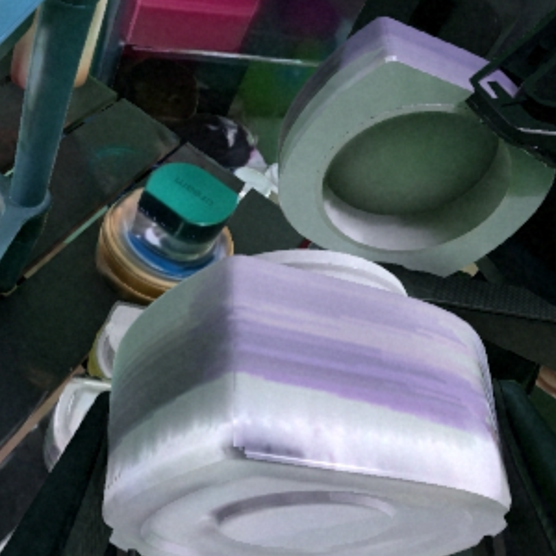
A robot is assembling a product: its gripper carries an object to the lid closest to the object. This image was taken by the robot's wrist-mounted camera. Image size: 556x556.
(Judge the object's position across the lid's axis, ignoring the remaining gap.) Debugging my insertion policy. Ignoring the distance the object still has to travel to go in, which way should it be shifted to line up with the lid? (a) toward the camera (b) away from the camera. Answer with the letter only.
b
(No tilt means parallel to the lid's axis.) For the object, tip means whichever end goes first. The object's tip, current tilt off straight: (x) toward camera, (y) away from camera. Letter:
x
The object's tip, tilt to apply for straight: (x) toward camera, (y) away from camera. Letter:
y
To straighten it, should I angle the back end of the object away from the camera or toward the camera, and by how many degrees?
Toward the camera, 6 degrees
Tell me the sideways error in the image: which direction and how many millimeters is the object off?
Left, 24.0 mm
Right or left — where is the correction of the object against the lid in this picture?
Right
